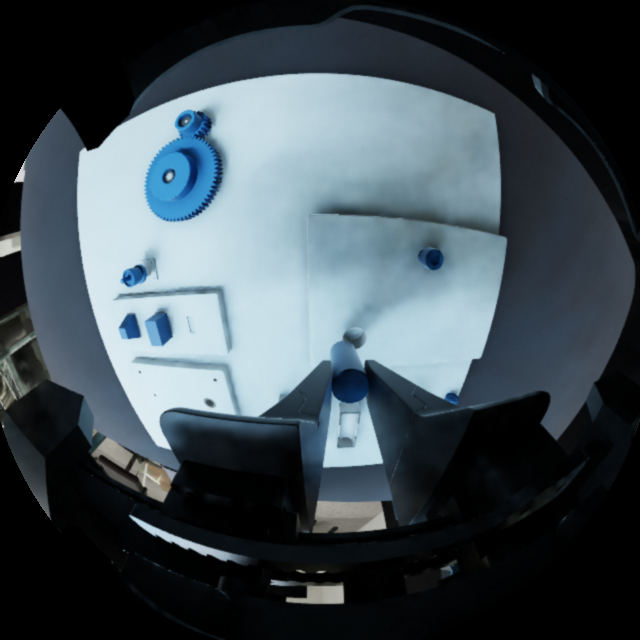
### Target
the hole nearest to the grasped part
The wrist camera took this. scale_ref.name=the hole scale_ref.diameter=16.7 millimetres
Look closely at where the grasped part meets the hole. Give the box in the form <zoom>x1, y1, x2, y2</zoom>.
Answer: <zoom>250, 280, 400, 430</zoom>
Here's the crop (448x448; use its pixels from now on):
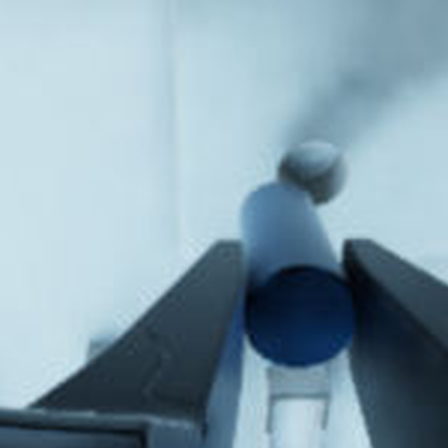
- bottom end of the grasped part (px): (277, 218)
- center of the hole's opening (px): (312, 175)
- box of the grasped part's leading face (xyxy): [238, 181, 316, 255]
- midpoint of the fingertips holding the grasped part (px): (282, 270)
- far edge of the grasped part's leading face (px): (287, 254)
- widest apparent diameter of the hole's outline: 72 px
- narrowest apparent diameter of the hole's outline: 63 px
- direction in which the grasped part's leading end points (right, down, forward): [0.03, -0.15, 0.99]
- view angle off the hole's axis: 29°
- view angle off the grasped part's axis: 17°
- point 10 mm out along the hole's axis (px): (319, 196)
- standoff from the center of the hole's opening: 19 mm
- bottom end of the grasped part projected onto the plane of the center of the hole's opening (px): (269, 174)
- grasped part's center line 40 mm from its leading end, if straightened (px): (301, 351)

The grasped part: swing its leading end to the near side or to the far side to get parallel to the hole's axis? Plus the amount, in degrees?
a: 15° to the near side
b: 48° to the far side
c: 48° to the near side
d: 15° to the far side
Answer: a

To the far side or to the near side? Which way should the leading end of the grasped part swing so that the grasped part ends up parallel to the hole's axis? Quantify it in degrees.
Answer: near side, 15°

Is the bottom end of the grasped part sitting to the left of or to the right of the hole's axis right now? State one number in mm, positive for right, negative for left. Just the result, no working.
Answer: -10

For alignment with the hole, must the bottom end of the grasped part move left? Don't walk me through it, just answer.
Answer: no

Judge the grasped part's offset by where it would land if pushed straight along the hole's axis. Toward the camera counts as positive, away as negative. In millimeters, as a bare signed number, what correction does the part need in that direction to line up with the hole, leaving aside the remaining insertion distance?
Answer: -3

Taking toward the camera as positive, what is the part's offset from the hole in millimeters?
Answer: 3 mm
